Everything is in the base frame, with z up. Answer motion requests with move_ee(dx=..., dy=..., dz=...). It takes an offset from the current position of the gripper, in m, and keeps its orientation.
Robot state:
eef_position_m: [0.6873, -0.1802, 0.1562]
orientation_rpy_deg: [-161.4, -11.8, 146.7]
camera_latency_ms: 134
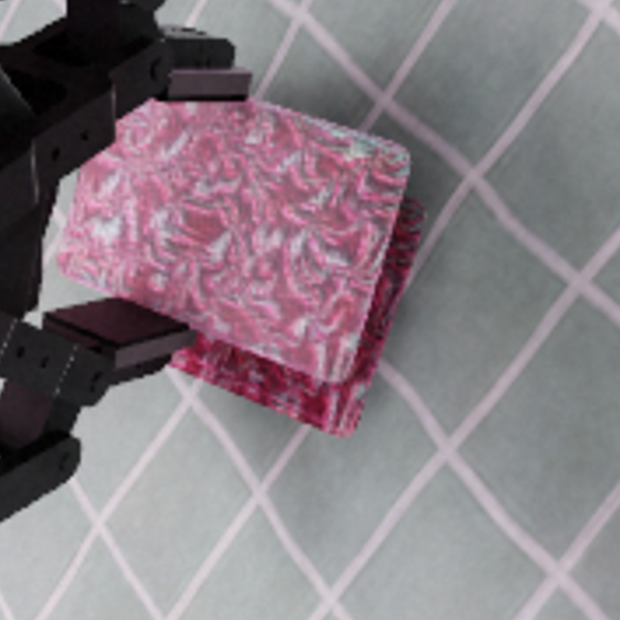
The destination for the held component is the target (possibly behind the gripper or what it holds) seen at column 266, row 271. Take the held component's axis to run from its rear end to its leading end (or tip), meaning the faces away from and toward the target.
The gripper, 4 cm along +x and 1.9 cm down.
move_ee(dx=0.0400, dy=0.0000, dz=-0.0190)

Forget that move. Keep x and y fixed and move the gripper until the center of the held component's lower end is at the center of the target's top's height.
move_ee(dx=0.0000, dy=0.0000, dz=-0.0194)
